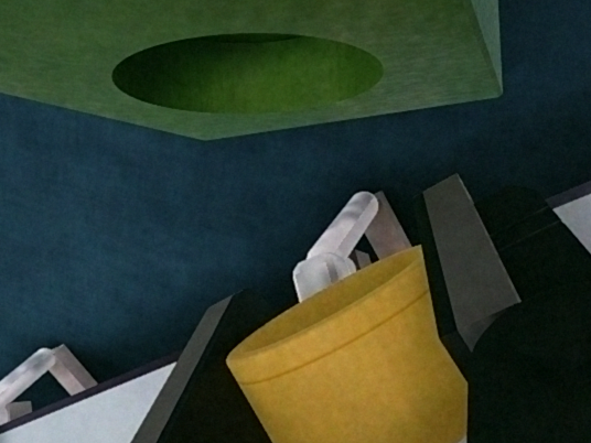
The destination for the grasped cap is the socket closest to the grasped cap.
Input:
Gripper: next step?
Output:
Swing the grasped cap's rear end 26 degrees left, pivoting on its leading end. Shift the grasped cap 8.4 mm left. Then slide it straight in.
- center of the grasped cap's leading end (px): (329, 298)
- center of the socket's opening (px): (251, 83)
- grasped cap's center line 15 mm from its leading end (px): (384, 398)
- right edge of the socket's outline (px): (382, 77)
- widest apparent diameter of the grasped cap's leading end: 242 px
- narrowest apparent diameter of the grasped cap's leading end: 30 px
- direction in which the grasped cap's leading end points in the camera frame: [-0.48, -0.88, -0.02]
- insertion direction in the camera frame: [-0.06, -1.00, -0.02]
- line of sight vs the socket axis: 74 degrees
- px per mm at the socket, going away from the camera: 2.3
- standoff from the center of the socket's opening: 28.3 mm
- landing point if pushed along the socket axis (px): (317, 80)
